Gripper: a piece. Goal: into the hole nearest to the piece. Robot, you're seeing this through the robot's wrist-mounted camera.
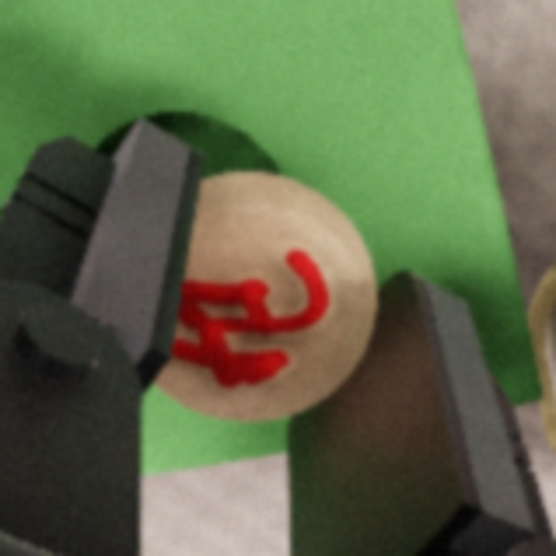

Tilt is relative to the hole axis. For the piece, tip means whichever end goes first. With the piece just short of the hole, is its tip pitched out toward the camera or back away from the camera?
Back away from the camera
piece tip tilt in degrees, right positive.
-5
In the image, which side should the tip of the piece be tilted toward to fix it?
Right
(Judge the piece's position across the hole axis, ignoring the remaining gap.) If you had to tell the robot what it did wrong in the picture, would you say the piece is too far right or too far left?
I'd say it's too far right.
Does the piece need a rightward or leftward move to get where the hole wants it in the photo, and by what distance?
Leftward, 8.4 mm
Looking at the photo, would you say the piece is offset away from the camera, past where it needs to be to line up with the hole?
No
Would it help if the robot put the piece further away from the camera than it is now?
Yes
